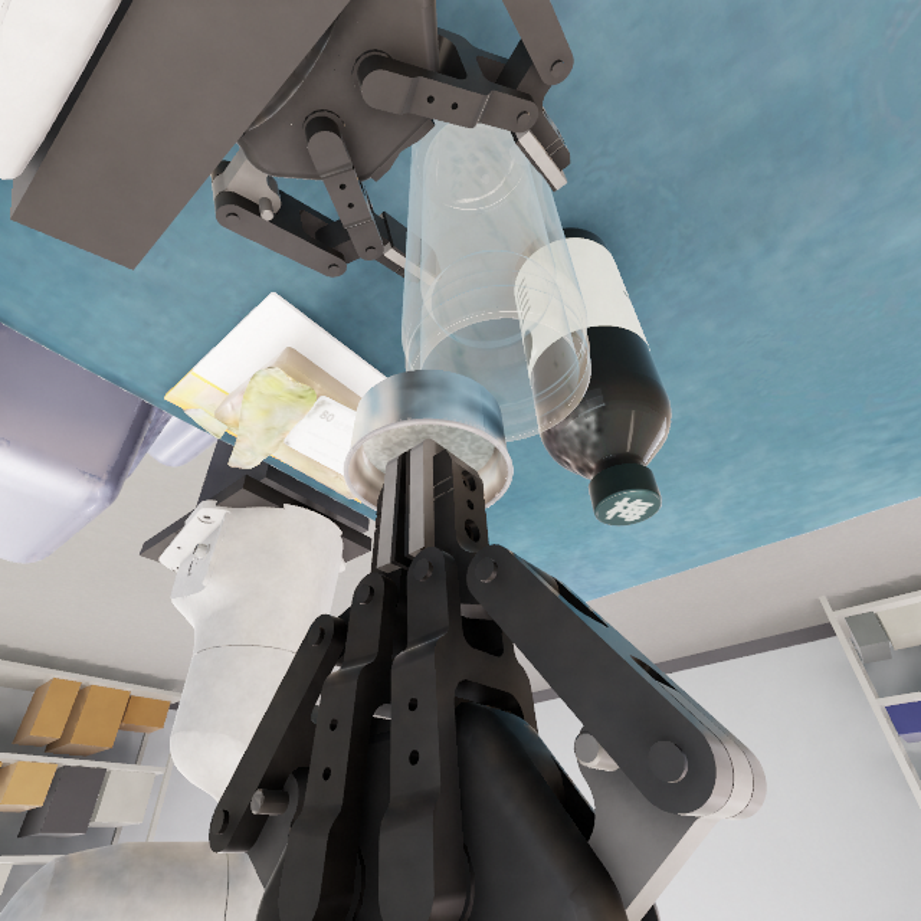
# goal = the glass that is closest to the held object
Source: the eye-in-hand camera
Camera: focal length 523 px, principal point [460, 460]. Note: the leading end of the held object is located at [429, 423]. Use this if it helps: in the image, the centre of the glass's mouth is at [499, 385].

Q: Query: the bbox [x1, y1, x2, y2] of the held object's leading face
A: [355, 369, 502, 467]
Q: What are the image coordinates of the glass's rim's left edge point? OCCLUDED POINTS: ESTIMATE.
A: [418, 390]
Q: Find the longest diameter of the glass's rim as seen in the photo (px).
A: 162
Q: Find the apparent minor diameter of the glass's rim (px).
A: 117
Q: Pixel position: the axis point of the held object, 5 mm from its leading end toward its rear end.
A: [429, 435]
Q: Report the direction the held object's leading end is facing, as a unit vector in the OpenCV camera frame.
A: [-0.03, -0.79, 0.61]
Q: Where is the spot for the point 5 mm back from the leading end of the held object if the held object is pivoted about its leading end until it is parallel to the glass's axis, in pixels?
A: [429, 435]
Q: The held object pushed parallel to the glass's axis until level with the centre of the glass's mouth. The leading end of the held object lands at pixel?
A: [429, 395]
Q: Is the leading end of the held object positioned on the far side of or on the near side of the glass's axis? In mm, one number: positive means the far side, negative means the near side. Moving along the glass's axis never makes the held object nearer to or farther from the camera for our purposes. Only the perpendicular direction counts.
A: 2.5
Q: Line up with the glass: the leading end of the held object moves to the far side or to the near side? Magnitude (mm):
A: 2.5 mm to the near side
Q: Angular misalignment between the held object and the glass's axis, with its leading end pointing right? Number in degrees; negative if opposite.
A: 0
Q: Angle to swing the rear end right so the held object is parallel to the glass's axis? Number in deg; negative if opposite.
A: 0
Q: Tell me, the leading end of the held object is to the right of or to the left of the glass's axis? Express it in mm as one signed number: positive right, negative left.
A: -23.9
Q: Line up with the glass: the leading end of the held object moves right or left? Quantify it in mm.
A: 23.9 mm right
